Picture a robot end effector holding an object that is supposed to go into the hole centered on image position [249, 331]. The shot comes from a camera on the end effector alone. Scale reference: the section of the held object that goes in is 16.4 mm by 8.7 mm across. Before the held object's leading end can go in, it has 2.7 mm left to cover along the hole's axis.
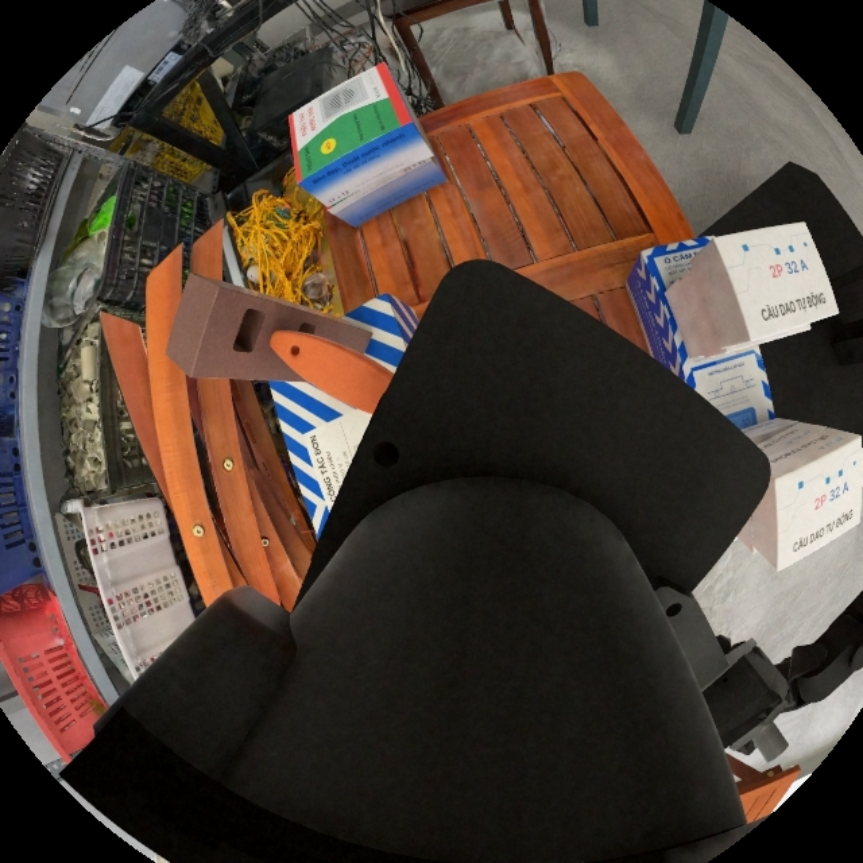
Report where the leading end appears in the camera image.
(274, 337)
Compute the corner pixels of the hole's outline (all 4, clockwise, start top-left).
(246, 307), (266, 312), (252, 353), (231, 350)
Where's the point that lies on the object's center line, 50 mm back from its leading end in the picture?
(361, 382)
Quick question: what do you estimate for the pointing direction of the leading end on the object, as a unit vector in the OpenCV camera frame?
[-0.88, -0.47, 0.02]
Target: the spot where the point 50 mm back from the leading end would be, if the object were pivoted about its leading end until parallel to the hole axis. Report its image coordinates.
(349, 380)
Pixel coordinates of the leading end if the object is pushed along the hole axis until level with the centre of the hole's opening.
(270, 335)
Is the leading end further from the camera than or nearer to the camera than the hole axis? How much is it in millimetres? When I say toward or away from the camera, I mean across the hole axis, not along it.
further, 13.7 mm
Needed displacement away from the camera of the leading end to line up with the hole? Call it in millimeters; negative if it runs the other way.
-13.7
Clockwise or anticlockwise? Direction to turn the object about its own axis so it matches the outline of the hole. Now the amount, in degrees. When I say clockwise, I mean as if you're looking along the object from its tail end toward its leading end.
clockwise, 4°
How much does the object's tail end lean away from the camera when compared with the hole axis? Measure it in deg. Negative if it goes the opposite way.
+15
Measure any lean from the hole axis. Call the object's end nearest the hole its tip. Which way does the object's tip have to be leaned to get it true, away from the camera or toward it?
Away
